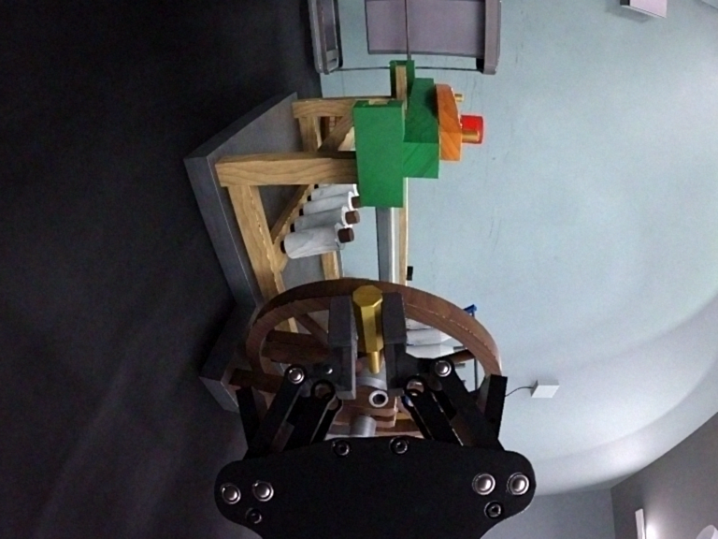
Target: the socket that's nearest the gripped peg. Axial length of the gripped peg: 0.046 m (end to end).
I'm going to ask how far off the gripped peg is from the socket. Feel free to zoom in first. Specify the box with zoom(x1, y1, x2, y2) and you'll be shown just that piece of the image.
zoom(320, 320, 450, 450)
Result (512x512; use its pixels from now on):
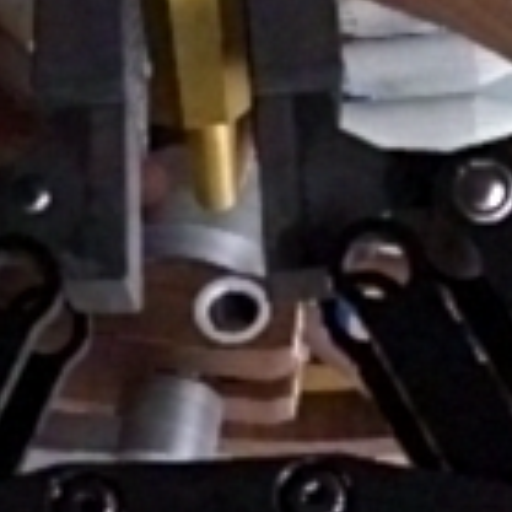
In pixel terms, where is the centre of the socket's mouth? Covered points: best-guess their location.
[232, 310]
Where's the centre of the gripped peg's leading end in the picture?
[216, 196]
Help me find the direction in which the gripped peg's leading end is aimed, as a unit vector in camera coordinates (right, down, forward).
[0.09, 0.75, 0.65]
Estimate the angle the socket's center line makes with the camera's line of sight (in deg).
29
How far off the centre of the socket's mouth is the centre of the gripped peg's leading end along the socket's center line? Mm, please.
22.3 mm
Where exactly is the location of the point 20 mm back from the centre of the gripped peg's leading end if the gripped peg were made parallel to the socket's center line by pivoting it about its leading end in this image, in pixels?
[203, 85]
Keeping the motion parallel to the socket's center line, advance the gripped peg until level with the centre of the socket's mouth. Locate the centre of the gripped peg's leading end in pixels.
[228, 293]
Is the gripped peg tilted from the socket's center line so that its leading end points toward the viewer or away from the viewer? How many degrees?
1 deg away
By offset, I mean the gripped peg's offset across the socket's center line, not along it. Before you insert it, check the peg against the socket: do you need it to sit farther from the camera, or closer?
Closer
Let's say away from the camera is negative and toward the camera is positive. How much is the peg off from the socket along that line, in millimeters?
-2.4 mm
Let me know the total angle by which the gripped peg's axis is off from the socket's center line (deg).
1
